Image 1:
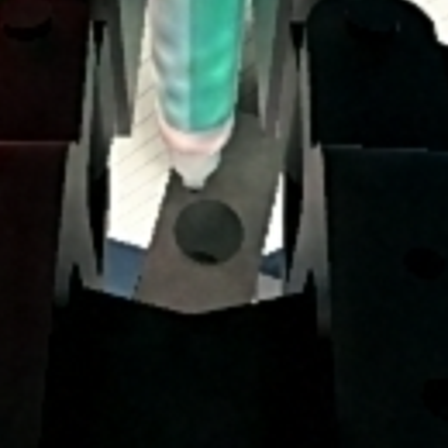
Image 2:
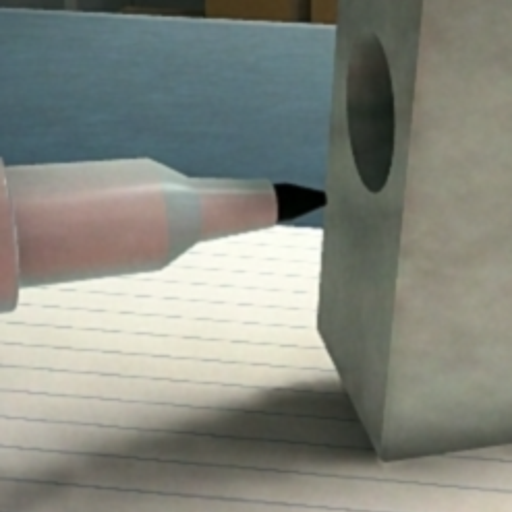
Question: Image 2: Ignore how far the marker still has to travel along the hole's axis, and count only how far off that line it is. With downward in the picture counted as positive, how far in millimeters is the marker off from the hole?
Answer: +9 mm
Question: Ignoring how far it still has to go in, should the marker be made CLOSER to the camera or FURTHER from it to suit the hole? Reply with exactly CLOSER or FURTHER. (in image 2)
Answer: FURTHER
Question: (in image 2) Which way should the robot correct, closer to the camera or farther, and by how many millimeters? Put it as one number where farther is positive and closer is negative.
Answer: +2 mm
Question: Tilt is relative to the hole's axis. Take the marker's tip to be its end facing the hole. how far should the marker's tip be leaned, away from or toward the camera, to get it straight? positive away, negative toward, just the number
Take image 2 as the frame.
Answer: -4°
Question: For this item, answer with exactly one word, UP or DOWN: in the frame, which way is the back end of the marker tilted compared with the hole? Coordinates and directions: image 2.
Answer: DOWN
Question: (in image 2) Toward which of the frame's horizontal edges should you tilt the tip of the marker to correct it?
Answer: Toward the bottom edge
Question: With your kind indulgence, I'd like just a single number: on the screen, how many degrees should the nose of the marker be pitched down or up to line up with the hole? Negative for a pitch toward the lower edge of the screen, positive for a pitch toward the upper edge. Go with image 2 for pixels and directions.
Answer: -2°
